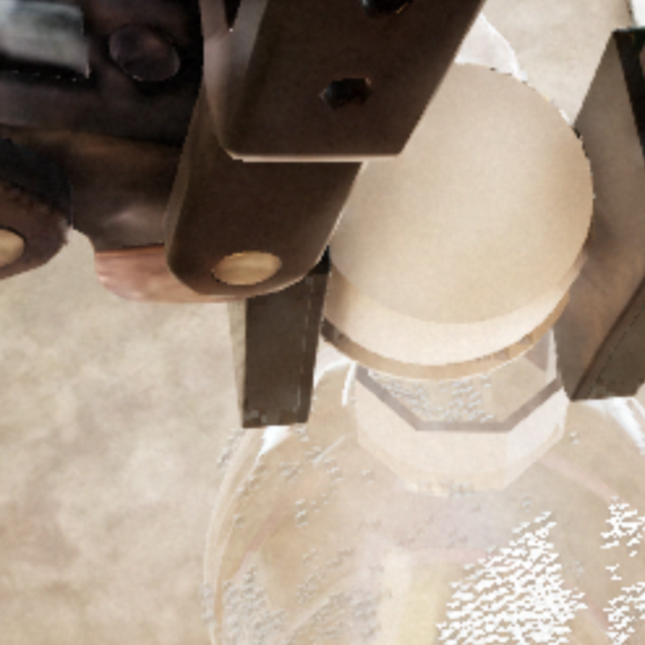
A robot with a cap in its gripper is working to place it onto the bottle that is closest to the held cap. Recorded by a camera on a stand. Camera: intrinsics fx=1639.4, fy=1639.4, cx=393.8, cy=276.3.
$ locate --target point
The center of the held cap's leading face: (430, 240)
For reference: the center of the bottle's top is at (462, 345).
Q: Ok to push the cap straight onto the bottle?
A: No. Tilt the cap's rear end 4.6 deg left and 19.8 deg to the far side, pivoting on its lower end. Shift the cap 3.7 mm right and 1.2 mm to the far side. Then guide it straight on.

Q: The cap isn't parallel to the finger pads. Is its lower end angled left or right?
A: right

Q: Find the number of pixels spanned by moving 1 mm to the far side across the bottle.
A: 7.2

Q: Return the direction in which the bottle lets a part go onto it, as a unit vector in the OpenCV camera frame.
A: [0.01, 0.64, 0.77]

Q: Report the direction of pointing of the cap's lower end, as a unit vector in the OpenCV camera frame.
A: [-0.06, 0.34, 0.94]

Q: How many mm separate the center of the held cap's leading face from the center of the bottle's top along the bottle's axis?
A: 18.7 mm

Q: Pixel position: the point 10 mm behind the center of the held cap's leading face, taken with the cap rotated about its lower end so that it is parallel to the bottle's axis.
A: (431, 171)

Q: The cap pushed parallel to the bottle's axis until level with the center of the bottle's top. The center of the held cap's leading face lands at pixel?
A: (428, 352)

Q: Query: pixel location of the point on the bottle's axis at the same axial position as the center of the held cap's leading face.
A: (467, 232)
